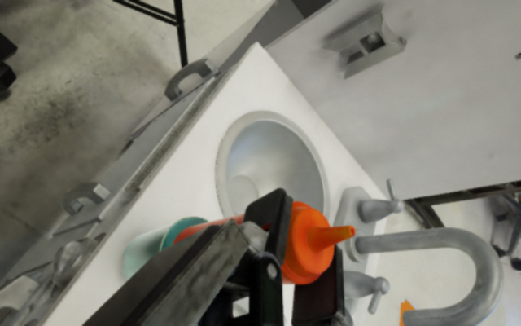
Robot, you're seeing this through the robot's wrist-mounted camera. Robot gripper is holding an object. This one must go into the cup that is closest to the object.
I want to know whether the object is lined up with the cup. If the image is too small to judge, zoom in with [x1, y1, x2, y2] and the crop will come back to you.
[70, 26, 370, 326]
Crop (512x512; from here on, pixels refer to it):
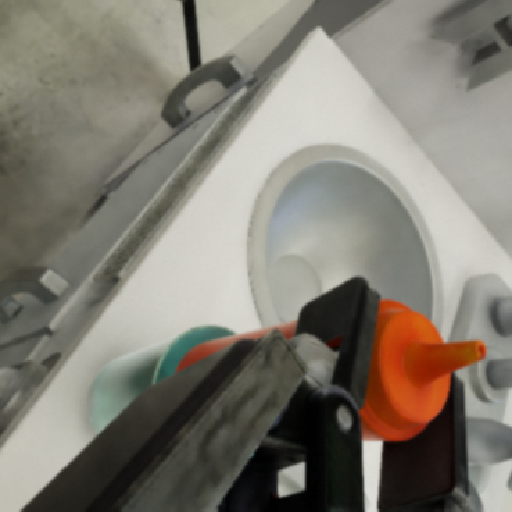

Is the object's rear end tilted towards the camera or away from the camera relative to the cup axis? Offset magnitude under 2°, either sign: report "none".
none

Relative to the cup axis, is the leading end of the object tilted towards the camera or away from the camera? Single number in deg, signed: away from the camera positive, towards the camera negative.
-1

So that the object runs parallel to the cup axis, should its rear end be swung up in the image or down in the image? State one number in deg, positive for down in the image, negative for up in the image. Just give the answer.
1

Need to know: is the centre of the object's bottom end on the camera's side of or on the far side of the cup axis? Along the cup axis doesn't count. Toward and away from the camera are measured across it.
camera's side

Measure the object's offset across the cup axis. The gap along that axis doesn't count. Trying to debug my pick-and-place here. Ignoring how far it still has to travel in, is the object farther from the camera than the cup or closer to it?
Closer
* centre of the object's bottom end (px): (214, 390)
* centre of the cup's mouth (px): (213, 391)
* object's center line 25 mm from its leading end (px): (257, 385)
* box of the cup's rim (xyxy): [155, 328, 264, 458]
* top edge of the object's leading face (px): (211, 341)
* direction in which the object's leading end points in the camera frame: [-0.67, 0.25, 0.70]
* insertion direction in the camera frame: [-0.66, 0.24, 0.71]
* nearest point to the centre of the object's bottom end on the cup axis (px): (219, 391)
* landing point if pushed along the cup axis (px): (208, 391)
